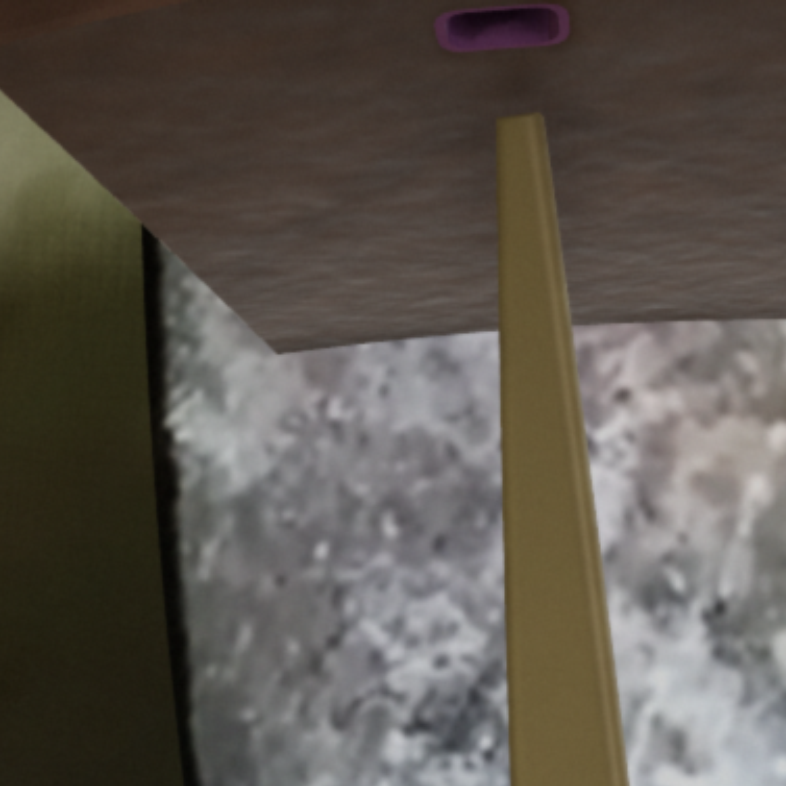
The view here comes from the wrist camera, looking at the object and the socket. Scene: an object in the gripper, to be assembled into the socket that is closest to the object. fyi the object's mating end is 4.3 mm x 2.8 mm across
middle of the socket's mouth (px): [502, 28]
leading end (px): [520, 117]
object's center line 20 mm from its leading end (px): [545, 460]
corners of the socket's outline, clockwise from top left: [442, 14], [558, 6], [559, 41], [449, 50]
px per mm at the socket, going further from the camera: 8.9
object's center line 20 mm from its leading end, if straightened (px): [540, 455]
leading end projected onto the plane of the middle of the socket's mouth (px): [518, 90]
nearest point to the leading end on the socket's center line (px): [504, 57]

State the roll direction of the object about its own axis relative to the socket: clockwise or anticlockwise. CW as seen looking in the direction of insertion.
anticlockwise

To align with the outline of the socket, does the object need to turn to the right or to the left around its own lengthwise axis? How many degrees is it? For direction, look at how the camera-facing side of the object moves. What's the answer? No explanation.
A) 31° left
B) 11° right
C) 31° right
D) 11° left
B

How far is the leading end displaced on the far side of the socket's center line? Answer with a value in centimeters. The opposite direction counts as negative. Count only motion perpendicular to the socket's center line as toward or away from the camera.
0.8

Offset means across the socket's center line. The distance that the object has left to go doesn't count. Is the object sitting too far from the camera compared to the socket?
Yes

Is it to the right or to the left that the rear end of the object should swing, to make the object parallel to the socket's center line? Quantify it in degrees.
1° left

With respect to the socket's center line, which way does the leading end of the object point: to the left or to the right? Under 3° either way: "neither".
neither

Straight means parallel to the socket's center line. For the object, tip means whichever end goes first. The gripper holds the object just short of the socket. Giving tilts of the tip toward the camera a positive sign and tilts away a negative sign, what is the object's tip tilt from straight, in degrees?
+8°

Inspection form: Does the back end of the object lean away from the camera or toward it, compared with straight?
The back end leans 8° away from the camera.

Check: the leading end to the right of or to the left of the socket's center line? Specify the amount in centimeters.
0.1 cm right
